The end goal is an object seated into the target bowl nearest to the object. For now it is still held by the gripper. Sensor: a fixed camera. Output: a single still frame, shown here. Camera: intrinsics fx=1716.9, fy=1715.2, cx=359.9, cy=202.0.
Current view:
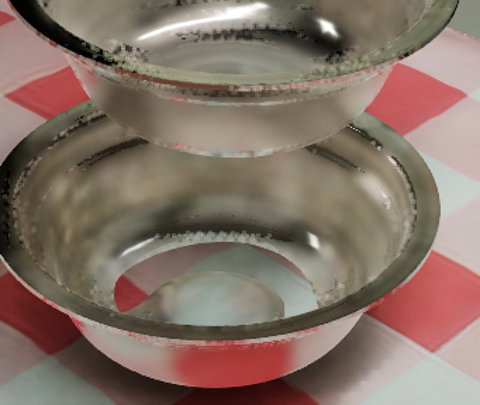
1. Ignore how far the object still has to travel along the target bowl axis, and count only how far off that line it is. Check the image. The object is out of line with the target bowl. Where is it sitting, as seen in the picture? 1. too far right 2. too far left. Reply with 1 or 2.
1
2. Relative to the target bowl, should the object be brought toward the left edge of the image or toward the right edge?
It should be brought toward the left edge.
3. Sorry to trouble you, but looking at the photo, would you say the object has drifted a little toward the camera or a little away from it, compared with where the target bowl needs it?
away
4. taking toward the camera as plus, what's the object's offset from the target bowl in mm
-33.2 mm
